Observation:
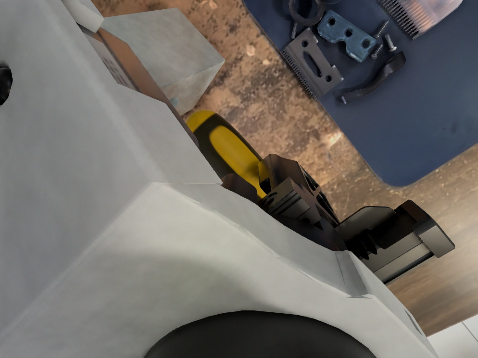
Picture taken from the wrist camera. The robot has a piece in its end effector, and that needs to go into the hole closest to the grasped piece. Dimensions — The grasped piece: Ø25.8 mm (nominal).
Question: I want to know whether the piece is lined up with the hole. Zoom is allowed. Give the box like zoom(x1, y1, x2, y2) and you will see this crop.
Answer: zoom(80, 30, 310, 260)
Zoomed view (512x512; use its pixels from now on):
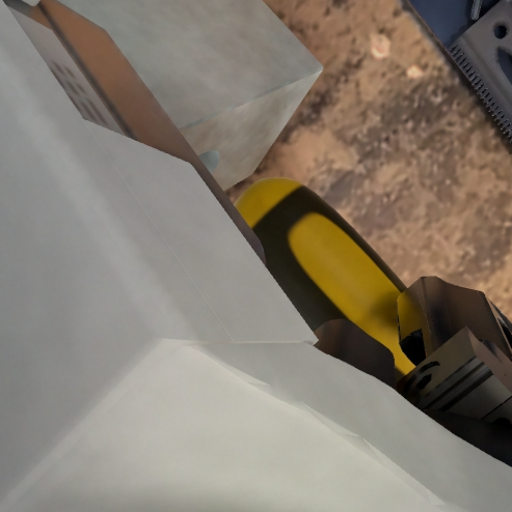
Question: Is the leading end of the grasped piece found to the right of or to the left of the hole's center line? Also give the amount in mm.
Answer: 11.1 mm right
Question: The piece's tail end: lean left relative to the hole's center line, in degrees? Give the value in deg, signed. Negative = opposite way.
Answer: 1
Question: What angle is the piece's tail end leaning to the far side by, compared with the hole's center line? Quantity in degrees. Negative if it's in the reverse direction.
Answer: 1
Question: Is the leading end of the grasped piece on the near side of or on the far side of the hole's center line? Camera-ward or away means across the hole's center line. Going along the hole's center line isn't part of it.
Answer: near side
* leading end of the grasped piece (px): (245, 189)
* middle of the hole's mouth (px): (182, 186)
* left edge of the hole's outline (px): (146, 221)
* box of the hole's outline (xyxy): [144, 150, 219, 221]
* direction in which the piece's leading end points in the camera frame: [-0.68, -0.73, -0.08]
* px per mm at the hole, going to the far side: 1.1
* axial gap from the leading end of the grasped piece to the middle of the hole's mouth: 15.2 mm
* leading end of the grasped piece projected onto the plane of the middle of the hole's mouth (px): (202, 143)
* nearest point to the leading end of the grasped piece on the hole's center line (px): (222, 228)
